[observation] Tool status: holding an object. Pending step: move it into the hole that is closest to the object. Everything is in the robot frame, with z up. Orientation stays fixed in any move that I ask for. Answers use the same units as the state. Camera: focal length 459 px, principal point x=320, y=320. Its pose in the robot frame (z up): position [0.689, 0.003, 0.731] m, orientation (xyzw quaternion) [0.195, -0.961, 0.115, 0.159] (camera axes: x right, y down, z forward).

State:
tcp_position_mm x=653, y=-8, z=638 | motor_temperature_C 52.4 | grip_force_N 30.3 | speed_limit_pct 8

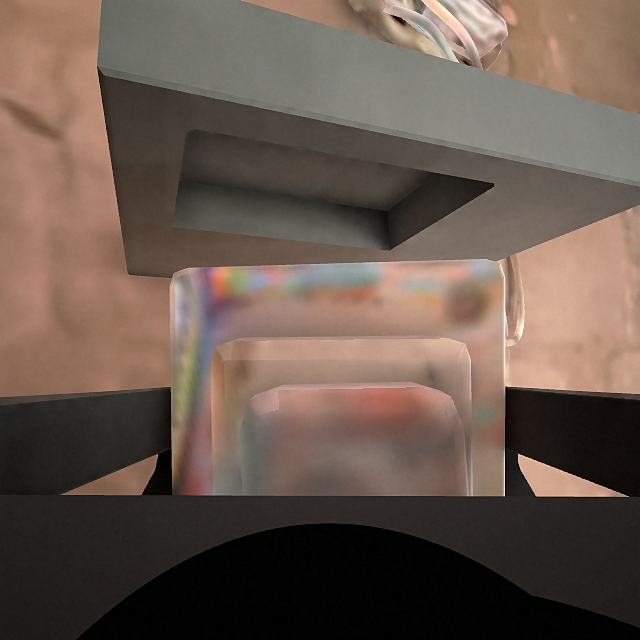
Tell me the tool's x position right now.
653

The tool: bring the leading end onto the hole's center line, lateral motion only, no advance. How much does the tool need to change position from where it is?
x=2, y=1, z=-1
